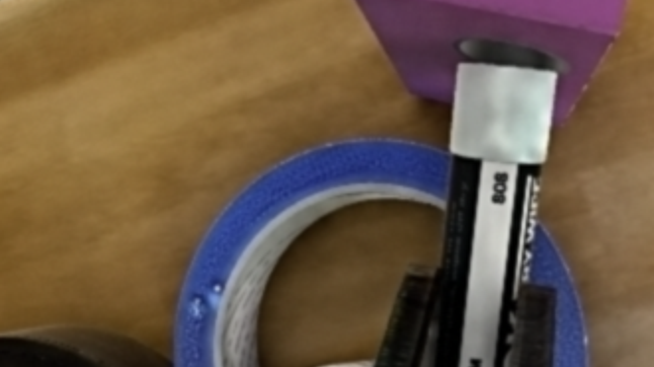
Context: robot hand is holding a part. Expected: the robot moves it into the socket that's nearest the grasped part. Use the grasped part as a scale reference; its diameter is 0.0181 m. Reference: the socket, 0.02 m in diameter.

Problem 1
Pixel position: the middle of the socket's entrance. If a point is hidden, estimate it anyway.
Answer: [510, 57]

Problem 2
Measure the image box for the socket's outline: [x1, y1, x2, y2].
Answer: [459, 40, 563, 73]

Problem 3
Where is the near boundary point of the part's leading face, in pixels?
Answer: [508, 66]

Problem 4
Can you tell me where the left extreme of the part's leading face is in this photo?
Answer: [458, 63]

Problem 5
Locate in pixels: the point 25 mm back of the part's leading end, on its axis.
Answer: [492, 199]

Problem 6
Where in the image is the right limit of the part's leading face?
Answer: [556, 72]

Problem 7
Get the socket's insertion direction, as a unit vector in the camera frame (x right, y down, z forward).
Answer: [0.24, -0.97, 0.07]

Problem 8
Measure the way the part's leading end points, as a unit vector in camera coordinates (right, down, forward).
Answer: [0.10, -0.99, -0.12]

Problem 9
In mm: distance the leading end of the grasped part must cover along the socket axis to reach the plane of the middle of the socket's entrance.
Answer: 3 mm

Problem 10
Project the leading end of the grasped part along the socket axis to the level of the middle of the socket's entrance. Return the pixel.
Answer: [510, 53]

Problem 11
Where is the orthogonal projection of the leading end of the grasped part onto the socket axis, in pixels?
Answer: [507, 71]

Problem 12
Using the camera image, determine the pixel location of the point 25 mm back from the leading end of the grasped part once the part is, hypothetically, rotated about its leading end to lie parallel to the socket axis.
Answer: [475, 198]

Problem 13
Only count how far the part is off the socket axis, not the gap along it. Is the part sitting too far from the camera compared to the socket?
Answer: No

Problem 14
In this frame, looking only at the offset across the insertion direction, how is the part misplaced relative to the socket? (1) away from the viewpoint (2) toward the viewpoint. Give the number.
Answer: 2

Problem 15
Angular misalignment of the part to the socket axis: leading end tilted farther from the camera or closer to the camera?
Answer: Closer
